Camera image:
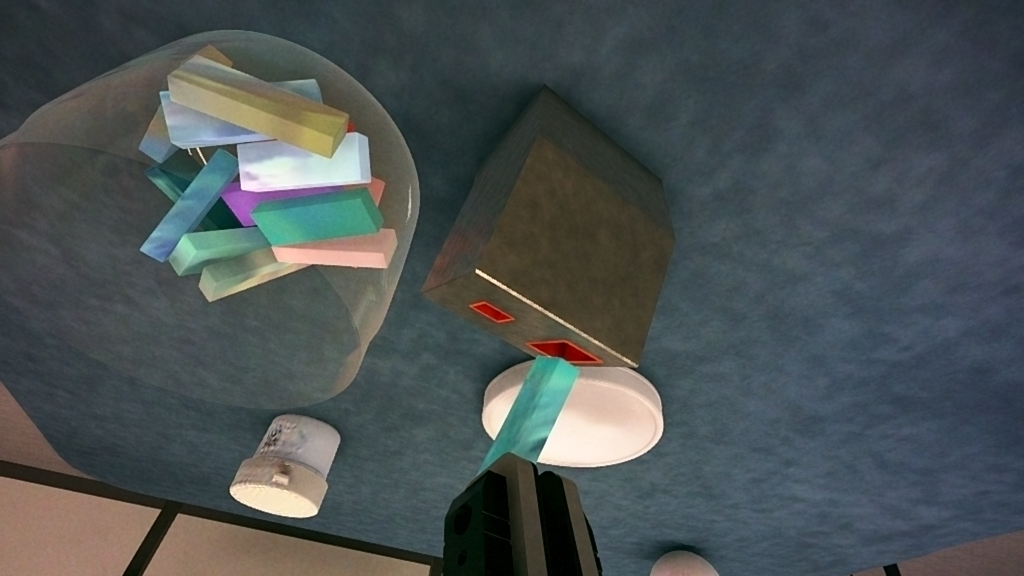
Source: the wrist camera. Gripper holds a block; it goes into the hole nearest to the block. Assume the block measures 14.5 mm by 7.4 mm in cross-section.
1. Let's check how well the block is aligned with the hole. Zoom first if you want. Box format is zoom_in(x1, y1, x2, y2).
zoom_in(470, 280, 660, 470)
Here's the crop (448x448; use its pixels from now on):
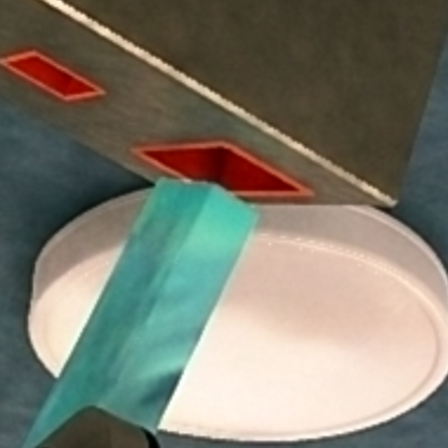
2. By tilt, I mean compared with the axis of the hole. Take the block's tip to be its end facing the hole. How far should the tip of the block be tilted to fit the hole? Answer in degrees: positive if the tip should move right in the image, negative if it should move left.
-6°
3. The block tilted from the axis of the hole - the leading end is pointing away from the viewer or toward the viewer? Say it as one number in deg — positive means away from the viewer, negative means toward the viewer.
-3
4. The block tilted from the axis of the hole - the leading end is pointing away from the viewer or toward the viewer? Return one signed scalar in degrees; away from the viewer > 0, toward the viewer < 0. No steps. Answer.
-3
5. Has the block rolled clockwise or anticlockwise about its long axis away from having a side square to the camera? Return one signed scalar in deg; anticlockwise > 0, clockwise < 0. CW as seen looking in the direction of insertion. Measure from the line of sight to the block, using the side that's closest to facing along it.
-28
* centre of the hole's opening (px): (217, 170)
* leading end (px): (208, 193)
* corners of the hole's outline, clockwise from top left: (139, 151), (224, 146), (303, 191), (211, 191)
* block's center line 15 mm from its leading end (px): (153, 304)
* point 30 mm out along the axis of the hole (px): (133, 403)
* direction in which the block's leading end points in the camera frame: [0.46, -0.84, 0.28]
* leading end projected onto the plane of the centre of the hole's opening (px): (218, 165)
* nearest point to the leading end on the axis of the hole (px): (207, 198)
